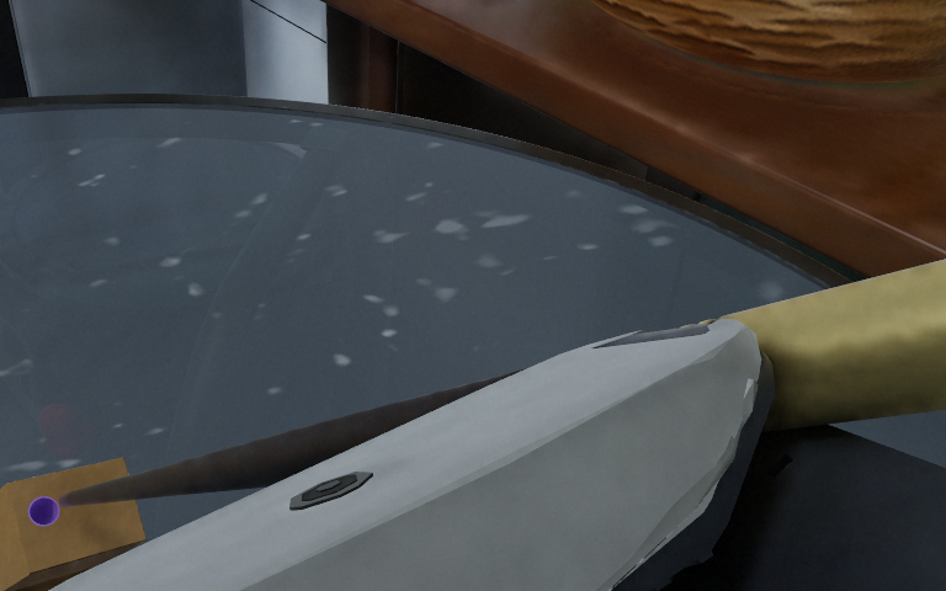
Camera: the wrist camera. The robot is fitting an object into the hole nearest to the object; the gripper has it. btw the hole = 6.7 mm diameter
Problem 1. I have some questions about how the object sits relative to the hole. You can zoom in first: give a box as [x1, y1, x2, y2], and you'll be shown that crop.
[0, 420, 130, 550]
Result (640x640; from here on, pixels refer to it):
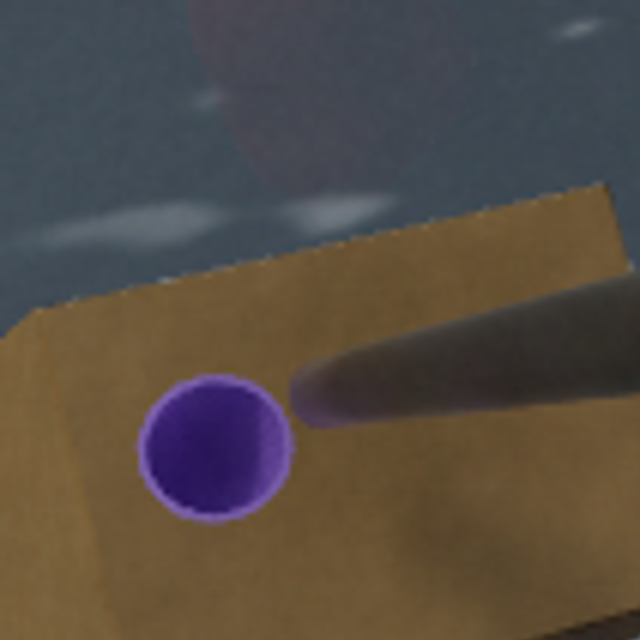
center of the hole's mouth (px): (216, 448)
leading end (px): (322, 392)
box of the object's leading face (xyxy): [283, 356, 360, 429]
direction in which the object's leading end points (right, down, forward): [-0.59, 0.22, 0.78]
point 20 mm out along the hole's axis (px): (351, 346)
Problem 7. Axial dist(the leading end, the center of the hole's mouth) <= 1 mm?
no
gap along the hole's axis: 7 mm
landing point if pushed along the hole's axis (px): (275, 427)
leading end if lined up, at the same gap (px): (261, 413)
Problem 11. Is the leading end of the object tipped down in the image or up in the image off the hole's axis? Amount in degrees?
up, 12 degrees
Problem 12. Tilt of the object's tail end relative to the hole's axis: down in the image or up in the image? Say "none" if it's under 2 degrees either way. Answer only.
down
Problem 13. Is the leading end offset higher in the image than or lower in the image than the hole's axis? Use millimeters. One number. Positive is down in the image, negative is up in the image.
-2
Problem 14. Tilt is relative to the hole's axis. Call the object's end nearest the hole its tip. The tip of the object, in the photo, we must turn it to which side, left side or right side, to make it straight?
left
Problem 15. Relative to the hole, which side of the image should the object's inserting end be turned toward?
Left
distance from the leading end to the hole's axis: 3 mm
